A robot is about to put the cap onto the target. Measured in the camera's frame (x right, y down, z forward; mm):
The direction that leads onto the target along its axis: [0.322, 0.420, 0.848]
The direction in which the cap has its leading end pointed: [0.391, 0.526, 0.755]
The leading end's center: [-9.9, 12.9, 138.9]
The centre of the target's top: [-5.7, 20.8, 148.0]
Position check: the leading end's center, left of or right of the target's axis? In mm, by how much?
0.2 mm left
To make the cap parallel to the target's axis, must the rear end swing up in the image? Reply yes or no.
No
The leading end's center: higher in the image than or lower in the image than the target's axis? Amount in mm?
3.0 mm higher
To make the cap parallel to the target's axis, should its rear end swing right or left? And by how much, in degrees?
4 degrees right
